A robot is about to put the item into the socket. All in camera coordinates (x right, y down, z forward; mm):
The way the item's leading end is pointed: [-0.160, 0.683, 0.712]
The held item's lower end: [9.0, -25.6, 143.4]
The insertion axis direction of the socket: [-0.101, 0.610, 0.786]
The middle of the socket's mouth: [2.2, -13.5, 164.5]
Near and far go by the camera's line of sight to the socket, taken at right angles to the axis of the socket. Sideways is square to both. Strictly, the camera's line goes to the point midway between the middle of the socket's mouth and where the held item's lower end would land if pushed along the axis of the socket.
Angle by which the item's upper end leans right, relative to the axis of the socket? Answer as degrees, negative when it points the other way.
3

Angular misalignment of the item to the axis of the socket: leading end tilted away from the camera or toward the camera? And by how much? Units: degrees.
Toward, 6 degrees

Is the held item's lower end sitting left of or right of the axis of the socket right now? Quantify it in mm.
Right, 4.8 mm

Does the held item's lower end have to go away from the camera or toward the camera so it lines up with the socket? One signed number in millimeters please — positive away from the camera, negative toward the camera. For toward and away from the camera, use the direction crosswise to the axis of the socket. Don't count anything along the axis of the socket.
2.7
